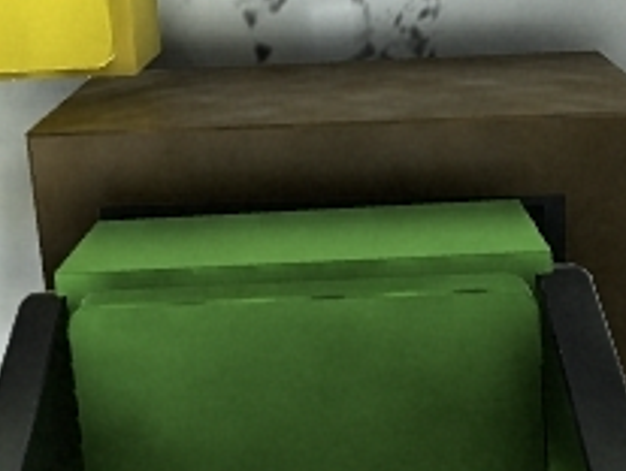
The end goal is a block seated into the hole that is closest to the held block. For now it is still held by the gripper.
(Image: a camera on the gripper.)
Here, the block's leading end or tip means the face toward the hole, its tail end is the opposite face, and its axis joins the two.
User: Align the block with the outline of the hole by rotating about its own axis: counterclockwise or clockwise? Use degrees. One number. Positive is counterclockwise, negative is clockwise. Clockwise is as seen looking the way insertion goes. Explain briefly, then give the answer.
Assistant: Across its leading end, its midline runs from (107, 319) to (525, 302)
Matched to the hole, that would run from (107, 315) to (525, 307)
So it's rolled about 1° counterclockwise
Answer: -1
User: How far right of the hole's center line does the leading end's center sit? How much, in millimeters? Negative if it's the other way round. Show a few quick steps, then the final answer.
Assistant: Leading end at (311, 311), hole at (332, 308)
Gap along the axis ≈ 2.4 mm
Pushed straight in, it lands at (312, 303)
Its miss has a component of 20.1 px left
Scale that way ≈ 6.44 px/mm
Offset = 20.1 / 6.44 = 3.1 mm
Answer: -3.1
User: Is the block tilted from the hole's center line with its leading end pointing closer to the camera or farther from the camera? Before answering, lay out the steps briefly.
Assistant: If it were straight, the block would be seen about 31° from end-on
It's seen about 26° from end-on
Its tail end leans 31 - 26 = 5° closer to the camera, so its leading end points farther from the camera
Answer: Farther
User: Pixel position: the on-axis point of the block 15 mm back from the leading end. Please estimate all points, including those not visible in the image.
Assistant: (307, 363)
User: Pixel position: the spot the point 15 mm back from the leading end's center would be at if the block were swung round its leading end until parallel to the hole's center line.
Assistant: (306, 371)
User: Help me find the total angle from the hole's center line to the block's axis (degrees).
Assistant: 5
